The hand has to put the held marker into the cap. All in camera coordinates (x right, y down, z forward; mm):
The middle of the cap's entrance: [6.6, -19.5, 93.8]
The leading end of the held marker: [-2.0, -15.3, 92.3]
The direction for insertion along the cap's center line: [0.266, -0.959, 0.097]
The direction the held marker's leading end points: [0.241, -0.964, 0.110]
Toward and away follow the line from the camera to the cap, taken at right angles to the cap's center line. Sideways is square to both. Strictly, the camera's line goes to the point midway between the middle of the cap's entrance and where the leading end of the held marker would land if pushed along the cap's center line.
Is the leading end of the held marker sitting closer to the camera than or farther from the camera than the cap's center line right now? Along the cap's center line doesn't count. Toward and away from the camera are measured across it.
closer
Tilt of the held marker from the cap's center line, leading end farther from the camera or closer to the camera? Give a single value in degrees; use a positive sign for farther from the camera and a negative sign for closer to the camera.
1
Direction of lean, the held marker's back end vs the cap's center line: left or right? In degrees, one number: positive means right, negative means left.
1
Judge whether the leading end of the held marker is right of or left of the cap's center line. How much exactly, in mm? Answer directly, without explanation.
7 mm left
